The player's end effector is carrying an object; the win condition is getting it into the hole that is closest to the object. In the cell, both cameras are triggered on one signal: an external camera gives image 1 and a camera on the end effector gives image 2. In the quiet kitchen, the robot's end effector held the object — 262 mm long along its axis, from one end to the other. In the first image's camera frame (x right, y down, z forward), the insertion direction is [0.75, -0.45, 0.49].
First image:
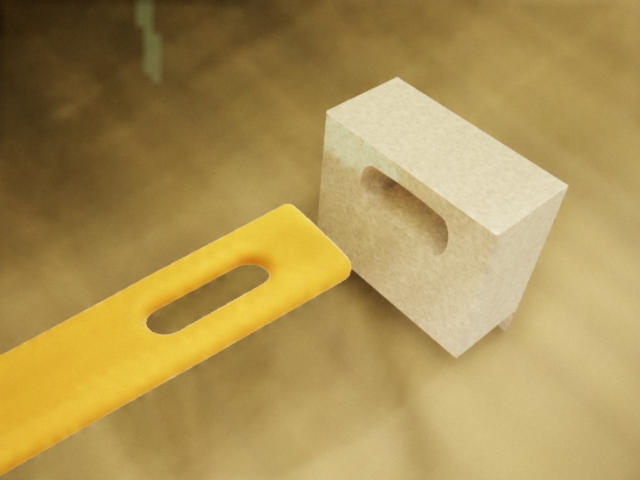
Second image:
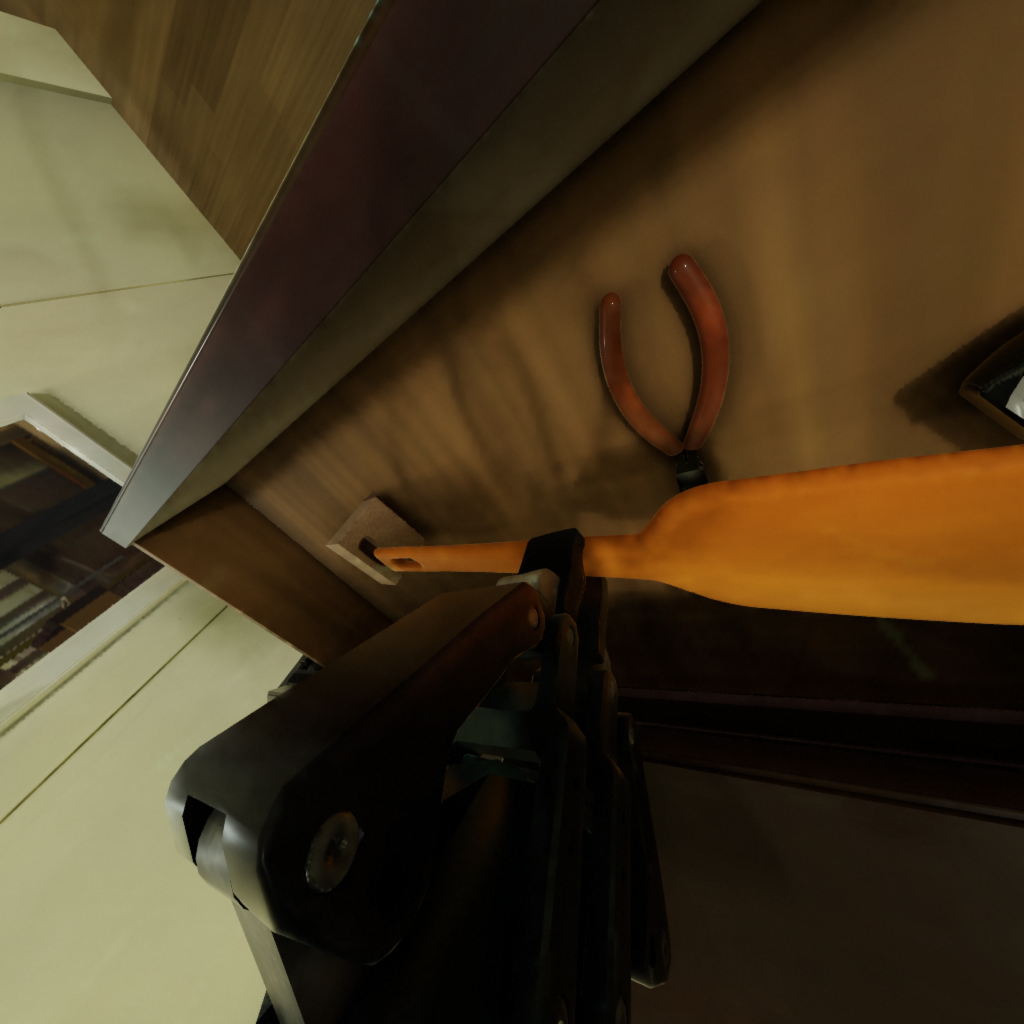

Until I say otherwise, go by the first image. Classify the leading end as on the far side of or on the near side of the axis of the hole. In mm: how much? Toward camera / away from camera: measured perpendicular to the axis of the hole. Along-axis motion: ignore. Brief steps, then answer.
The first image: leading end at [321, 235], hole at [402, 209]
The second image: leading end at [385, 559], hole at [376, 551]
Let g be the gap along the axis, d the offset away from the first image's camera, and s the offset downward in the first image
s ≈ -4.2 mm
In the first image it looks 17.2 mm out along the axis: 0.8 g + 0.6 d + 0.01 s = 17.2
In the second image it looks 5.9 mm out along the axis: 0.4 g + 0.87 d - 0.27 s = 5.9
Solving: g = 26.6 mm, d = -6.8 mm
So: 6.8 mm to the near side
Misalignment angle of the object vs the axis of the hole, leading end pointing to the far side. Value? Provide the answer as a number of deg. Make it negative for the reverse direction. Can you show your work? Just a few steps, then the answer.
Leading end at [321, 235]
50 mm back along its center line: [100, 354]
If it were straight, that would be at [108, 362]
The difference has a component of 2.8 px to the far side
At about 1.07 px/mm, that's 2.8 / 1.07 = 2.6 mm
Its back end leans asin(2.6 / 50) = 3° that way, so its leading end points to the near side
So: -3
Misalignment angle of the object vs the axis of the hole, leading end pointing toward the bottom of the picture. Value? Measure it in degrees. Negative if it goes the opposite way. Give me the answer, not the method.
2
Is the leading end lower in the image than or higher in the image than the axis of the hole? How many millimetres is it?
4.2 mm higher
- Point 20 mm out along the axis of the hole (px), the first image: [340, 247]
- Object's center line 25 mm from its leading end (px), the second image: [406, 560]
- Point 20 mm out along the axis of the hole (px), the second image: [388, 550]
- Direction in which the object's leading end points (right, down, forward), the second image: [-0.77, 0.09, 0.64]
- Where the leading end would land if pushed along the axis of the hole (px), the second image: [369, 560]
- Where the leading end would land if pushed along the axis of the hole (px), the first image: [408, 184]
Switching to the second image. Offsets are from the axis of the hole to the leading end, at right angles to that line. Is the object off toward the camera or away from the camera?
toward the camera
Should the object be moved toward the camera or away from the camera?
away from the camera
